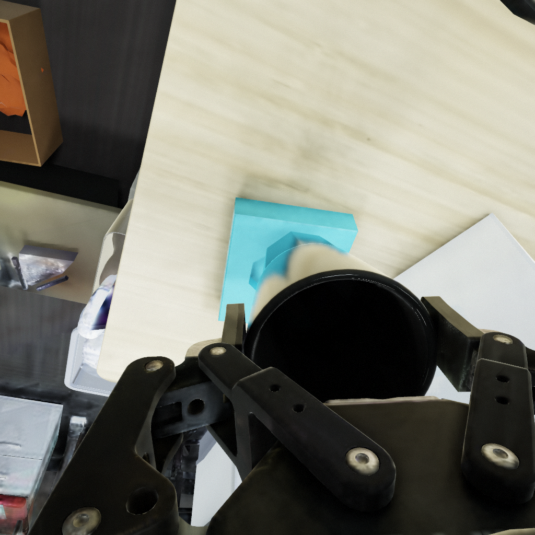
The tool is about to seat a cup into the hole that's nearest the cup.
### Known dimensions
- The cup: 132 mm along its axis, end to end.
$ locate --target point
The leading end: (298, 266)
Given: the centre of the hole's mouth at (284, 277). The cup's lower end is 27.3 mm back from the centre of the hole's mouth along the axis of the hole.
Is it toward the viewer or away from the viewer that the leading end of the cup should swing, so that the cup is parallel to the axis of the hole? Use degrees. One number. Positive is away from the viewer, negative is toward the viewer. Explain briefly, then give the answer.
If it were straight, the cup would be seen about 43° from end-on
It's seen about 18° from end-on
Its rear end leans 43 - 18 = 25° toward the viewer, so its leading end points away from the viewer
=> -25
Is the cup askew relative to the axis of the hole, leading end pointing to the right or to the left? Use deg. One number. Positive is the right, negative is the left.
-4
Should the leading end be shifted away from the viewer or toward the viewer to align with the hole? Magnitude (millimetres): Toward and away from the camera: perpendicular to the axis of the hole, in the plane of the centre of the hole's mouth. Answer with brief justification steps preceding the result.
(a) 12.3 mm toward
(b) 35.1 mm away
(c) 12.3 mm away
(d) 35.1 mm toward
Leading end at (298, 266), hole at (284, 277)
Gap along the axis ≈ 27.3 mm
Pushed straight in, it lands at (295, 243)
Its miss has a component of 32.6 px toward the viewer
Scale that way ≈ 0.93 px/mm
Offset = 32.6 / 0.93 = 35.1 mm
=> b
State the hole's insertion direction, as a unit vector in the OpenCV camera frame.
[-0.03, -0.67, 0.74]
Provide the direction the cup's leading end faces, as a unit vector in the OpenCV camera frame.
[-0.05, -0.29, 0.96]
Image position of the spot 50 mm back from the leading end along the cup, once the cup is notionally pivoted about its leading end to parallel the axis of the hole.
(305, 320)
